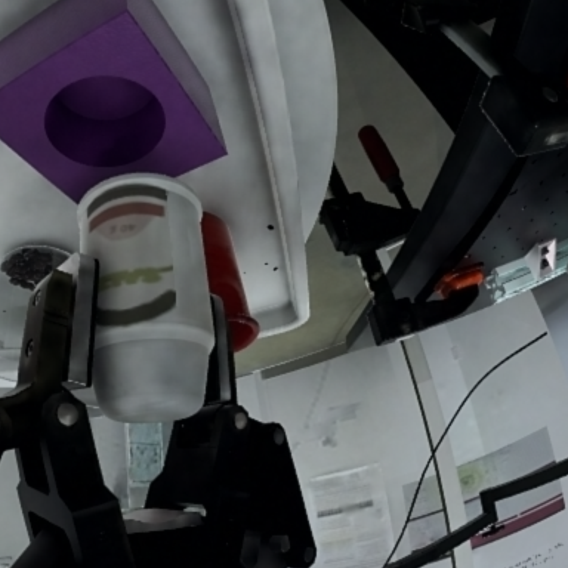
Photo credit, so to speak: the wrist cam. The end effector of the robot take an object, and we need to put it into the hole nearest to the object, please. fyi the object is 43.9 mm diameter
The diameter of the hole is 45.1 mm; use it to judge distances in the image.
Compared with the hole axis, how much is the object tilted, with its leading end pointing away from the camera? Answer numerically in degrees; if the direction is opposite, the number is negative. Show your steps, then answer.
If it were straight, the object would be seen about 54° from end-on
It's seen about 53° from end-on
Its back end leans 54 - 53 = 1° toward the camera, so its leading end points away from the camera
Final answer: +1
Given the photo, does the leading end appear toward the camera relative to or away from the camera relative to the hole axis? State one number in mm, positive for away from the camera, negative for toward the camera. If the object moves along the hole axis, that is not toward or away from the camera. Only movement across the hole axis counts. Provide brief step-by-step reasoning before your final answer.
Leading end at (139, 213), hole at (104, 125)
Gap along the axis ≈ 27.9 mm
Pushed straight in, it lands at (135, 156)
Its miss has a component of 31.8 px away from the camera
Scale that way ≈ 1.88 px/mm
Offset = 31.8 / 1.88 = 16.9 mm
Final answer: +16.9
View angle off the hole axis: 42 degrees
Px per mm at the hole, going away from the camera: 2.0
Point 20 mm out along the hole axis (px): (104, 165)
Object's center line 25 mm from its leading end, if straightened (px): (144, 275)
